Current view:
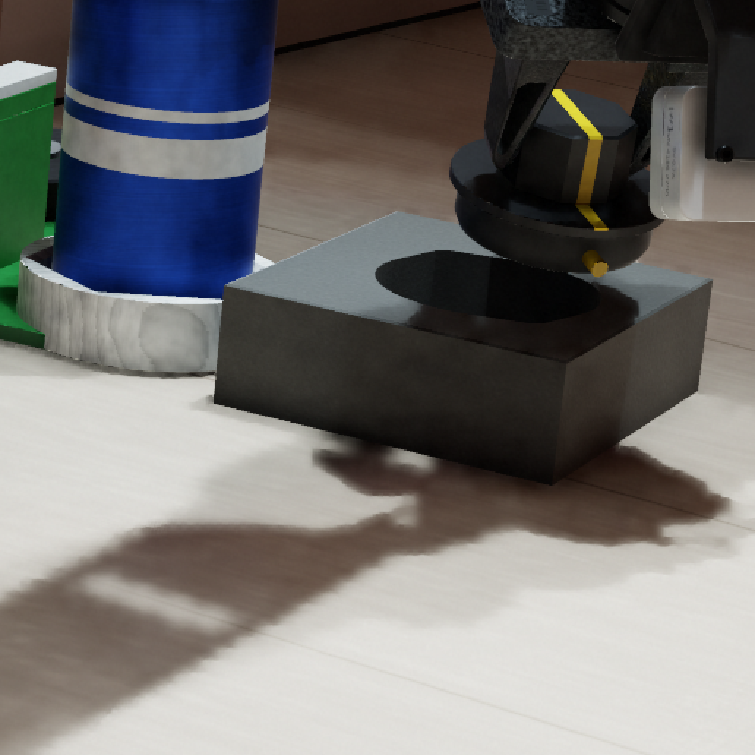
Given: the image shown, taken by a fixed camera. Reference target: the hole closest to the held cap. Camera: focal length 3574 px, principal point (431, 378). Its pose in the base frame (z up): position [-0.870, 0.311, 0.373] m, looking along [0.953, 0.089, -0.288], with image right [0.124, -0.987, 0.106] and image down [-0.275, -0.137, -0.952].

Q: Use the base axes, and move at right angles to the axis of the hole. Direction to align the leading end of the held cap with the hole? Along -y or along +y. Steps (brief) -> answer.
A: Move right ≈ -19.6 mm, along [0.07, -1.00, 0.00]
Move to the far side ≈ -0.3 mm, along [1.00, 0.07, 0.00]
y: -19.6 × -1.0 + -0.3 × 0.07 = 19.6 mm
So: +y
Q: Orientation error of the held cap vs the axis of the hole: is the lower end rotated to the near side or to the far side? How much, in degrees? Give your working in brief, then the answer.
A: If it were straight, the held cap would be seen about 76° from end-on
It's seen about 67° from end-on
Its tail end leans 76 - 67 = 9° to the near side, so its lower end points to the far side
So: far side, 9 degrees
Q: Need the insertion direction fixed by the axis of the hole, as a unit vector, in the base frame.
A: [0.00, 0.00, -1.00]
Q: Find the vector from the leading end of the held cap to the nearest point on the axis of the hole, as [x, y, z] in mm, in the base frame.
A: [-1.7, 19.5, 0.0]
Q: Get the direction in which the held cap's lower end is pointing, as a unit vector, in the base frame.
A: [0.15, 0.08, -0.99]
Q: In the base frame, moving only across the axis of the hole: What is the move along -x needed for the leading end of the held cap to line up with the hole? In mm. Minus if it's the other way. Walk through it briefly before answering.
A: Move right ≈ -19.6 mm, along [0.07, -1.00, 0.00]
Move to the far side ≈ -0.3 mm, along [1.00, 0.07, 0.00]
x: -19.6 × 0.07 + -0.3 × 1.0 = -1.7 mm
So: +1.7
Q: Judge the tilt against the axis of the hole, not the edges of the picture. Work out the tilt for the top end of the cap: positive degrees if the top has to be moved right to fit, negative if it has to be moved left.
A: -4°
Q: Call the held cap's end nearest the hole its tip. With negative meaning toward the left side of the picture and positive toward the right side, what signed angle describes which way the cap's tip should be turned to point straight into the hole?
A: +4°
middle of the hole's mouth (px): (488, 285)
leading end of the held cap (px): (550, 232)
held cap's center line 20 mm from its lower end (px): (560, 180)
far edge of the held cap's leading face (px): (555, 195)
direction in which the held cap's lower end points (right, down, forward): [-0.16, 0.89, 0.44]
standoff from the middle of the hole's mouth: 21.8 mm
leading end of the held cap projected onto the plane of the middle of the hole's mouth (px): (543, 291)
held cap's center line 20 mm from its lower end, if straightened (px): (557, 177)
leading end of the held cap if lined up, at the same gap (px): (495, 226)
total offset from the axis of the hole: 19.6 mm
